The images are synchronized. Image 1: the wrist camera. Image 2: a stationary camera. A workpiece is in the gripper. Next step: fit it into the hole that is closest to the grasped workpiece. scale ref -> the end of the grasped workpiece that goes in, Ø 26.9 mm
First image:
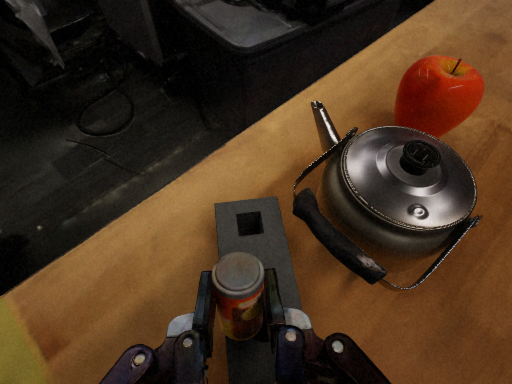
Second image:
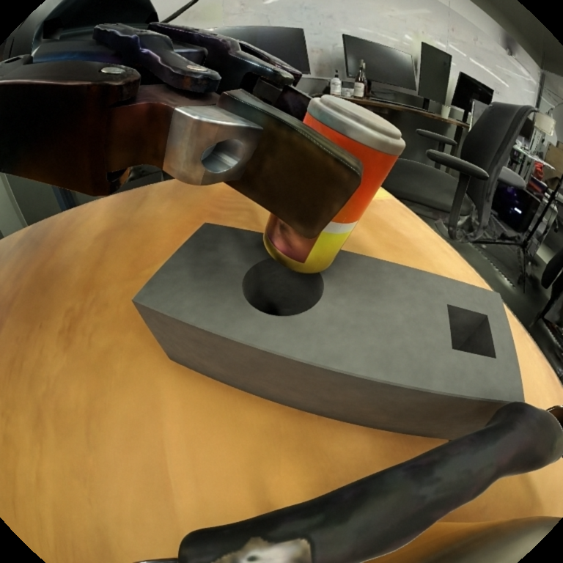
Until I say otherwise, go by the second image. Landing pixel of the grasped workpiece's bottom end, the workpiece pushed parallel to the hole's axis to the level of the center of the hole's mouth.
(297, 257)
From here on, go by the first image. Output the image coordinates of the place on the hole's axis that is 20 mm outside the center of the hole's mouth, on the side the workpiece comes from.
(266, 312)
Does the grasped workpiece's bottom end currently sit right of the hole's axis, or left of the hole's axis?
left
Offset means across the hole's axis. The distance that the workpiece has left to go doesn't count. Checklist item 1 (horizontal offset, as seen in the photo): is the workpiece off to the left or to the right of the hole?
Left
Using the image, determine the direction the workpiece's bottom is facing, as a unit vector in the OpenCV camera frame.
[0.00, 0.78, 0.63]
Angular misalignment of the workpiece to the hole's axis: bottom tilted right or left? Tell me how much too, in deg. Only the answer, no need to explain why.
1° right
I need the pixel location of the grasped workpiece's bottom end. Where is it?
(241, 319)
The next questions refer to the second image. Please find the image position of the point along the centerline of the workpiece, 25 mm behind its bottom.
(326, 188)
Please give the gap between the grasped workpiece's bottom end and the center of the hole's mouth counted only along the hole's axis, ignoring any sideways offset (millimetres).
5.5
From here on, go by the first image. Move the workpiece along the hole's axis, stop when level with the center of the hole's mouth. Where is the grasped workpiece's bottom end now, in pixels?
(241, 320)
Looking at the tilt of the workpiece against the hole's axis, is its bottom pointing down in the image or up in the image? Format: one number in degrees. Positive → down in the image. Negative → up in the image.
18
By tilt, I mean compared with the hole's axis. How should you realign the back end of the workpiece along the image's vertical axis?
Tilt it down
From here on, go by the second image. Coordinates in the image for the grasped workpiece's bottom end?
(298, 245)
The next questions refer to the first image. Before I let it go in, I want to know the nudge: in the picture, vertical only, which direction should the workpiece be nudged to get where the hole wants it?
Up
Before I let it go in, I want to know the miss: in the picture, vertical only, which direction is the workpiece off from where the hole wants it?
Down
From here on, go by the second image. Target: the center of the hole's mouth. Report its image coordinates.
(283, 283)
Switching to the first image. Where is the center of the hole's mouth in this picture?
(264, 318)
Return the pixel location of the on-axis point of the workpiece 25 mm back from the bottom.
(239, 297)
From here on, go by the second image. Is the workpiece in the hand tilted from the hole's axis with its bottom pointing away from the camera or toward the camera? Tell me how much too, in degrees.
6° away
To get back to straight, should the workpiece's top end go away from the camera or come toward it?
Away
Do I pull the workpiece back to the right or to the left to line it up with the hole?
left
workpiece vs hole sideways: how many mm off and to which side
4.8 mm, right
